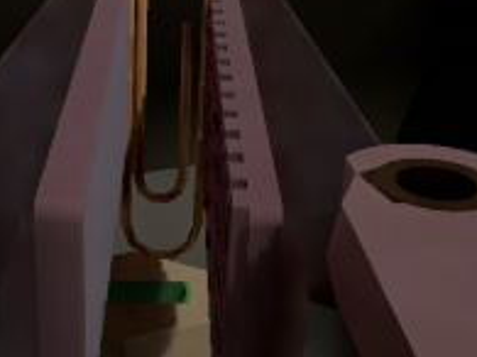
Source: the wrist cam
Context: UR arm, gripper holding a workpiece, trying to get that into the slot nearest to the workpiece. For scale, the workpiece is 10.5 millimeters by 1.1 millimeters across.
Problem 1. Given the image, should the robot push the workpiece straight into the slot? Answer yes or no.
No. Move the workpiece 4.1 mm left and 3.0 mm farther from the camera. Then slide it straight in.
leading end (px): (160, 258)
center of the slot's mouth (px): (129, 291)
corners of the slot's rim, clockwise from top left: (74, 279), (186, 282), (187, 302), (70, 300)
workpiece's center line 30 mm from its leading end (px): (167, 26)
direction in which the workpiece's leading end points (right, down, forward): [-0.02, 0.91, 0.41]
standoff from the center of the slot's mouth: 6.3 mm
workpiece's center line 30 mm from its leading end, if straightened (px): (164, 26)
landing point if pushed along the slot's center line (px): (160, 301)
